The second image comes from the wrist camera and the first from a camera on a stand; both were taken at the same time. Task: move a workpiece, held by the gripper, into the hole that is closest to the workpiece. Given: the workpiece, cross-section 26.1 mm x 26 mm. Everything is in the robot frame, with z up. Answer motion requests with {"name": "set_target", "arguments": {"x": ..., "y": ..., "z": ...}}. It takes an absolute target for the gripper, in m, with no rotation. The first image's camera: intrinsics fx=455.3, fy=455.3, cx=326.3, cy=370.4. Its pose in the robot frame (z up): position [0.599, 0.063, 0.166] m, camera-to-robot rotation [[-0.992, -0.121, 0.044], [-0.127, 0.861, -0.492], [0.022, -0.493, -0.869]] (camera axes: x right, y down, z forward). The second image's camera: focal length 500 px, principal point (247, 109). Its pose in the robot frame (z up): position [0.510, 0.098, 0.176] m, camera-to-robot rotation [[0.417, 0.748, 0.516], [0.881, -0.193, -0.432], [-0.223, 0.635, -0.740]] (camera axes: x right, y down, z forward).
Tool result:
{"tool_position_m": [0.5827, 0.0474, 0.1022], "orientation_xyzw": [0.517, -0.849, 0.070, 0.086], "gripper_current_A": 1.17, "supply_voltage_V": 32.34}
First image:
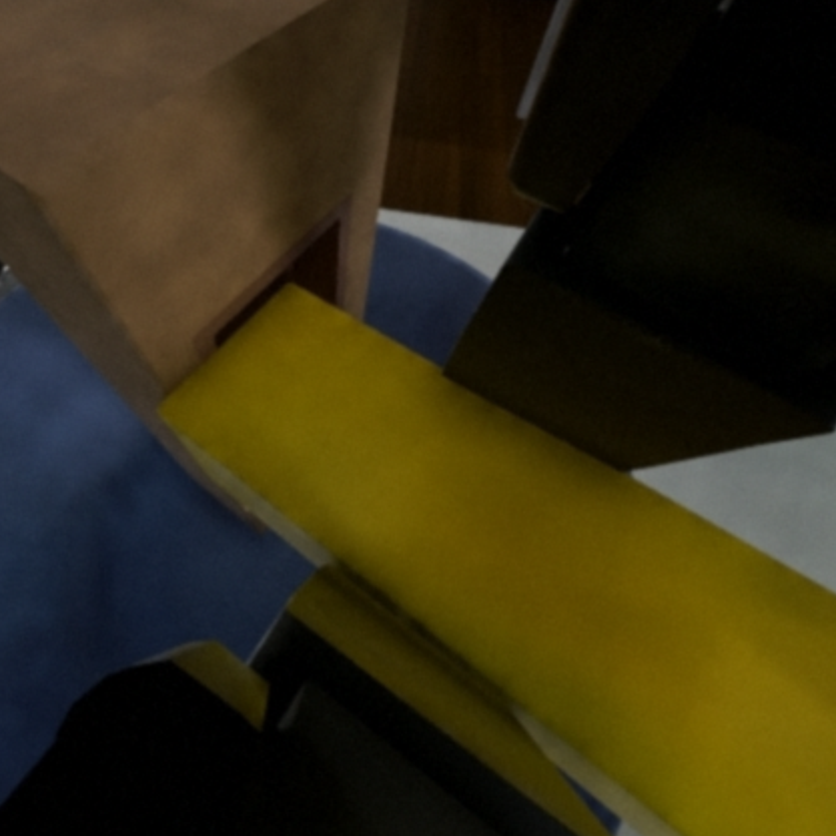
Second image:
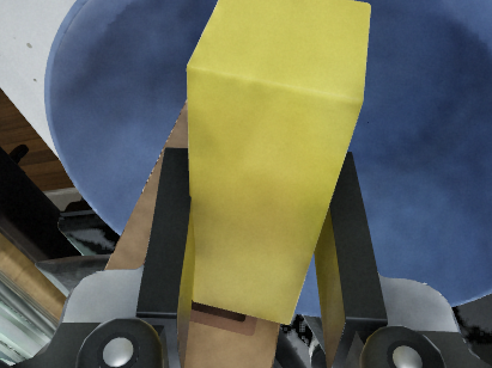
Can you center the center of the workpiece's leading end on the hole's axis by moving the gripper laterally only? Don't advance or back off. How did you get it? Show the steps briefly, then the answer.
Now at [0.5827, 0.0474, 0.1022]
Move by [-0.0062, -0.0107, 0.0009]
x: 0.5827 - 0.0062 = 0.5765
y: 0.0474 - 0.0107 = 0.0367
z: 0.1022 + 0.0009 = 0.1031
So: {"name": "set_target", "arguments": {"x": 0.5765, "y": 0.0367, "z": 0.1031}}
